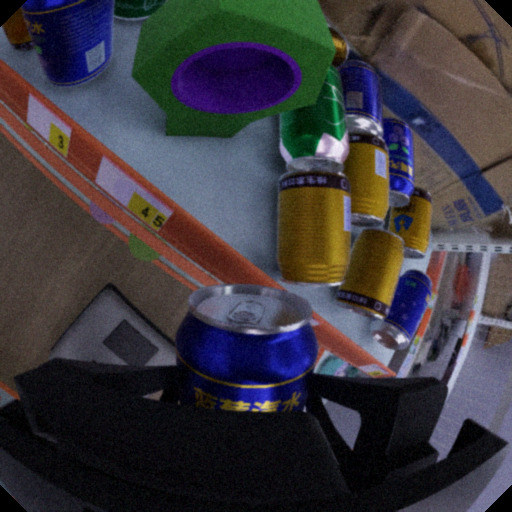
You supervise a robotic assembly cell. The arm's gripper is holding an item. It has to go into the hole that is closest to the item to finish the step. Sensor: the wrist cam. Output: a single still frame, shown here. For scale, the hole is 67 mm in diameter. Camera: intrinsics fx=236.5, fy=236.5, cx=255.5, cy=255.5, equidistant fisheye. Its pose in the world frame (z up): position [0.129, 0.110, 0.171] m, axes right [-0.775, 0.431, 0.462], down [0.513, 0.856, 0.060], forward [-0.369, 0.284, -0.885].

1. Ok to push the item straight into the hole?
Not yet. Tilt the item's rear end 10 degrees right and 2 degrees toward the camera, pivoting on its leading end. Shift the item 1.4 mm right and 22.4 mm away from the camera. Then guide it straight in.

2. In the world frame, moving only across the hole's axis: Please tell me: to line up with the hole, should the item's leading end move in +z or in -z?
-z

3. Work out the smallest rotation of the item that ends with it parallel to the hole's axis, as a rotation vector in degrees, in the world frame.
[6, -3, 8]

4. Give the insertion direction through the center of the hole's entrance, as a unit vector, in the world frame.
[-0.40, -0.91, 0.00]
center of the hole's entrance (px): (236, 85)
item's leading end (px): (250, 300)
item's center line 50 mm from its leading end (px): (242, 388)
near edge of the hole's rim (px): (234, 47)
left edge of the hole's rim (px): (179, 92)
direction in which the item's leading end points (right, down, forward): [0.09, -0.99, -0.14]
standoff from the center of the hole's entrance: 116.4 mm
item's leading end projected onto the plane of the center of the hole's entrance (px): (232, 61)
